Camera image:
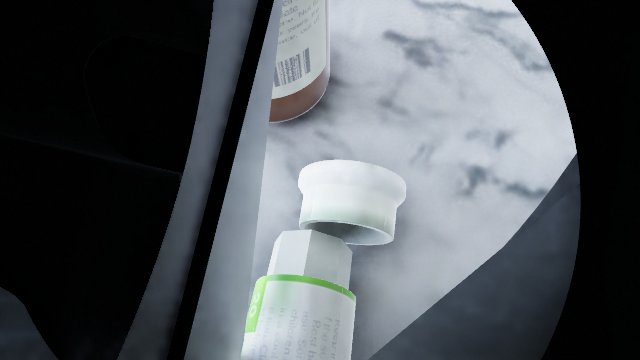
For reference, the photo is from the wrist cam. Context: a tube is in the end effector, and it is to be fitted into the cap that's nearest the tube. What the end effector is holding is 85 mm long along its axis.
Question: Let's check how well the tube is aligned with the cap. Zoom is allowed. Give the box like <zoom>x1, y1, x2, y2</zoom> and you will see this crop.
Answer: <zoom>240, 150, 450, 360</zoom>
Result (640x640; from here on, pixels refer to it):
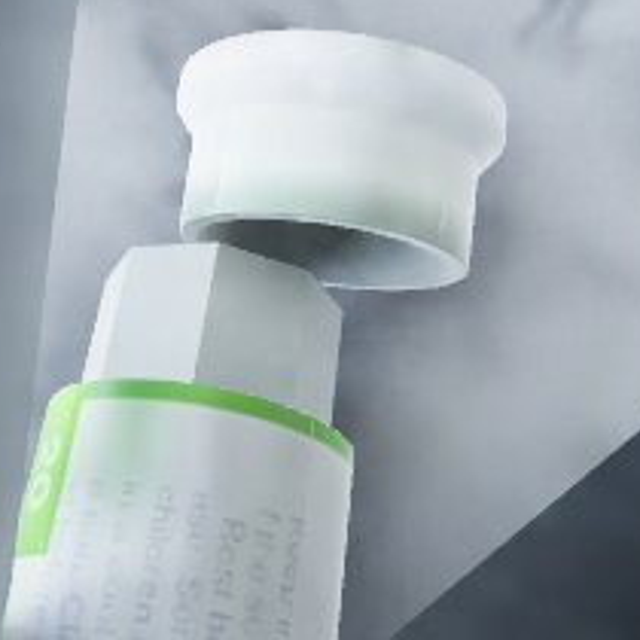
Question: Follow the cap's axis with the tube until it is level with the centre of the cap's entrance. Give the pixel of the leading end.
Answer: (231, 247)
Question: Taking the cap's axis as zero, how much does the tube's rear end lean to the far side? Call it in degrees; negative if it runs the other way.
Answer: -13
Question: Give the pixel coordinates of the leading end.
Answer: (223, 294)
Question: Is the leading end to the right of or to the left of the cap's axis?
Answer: left
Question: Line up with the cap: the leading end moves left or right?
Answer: right
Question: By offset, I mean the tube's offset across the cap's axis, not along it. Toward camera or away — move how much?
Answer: 2 mm toward the camera.
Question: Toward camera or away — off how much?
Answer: 2 mm away from the camera.
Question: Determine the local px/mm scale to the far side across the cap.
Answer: 2.3
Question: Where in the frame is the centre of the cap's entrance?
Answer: (321, 255)
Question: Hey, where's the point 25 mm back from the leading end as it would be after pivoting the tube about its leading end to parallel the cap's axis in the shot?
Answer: (180, 563)
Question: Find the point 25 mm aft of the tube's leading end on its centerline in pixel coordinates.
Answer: (177, 559)
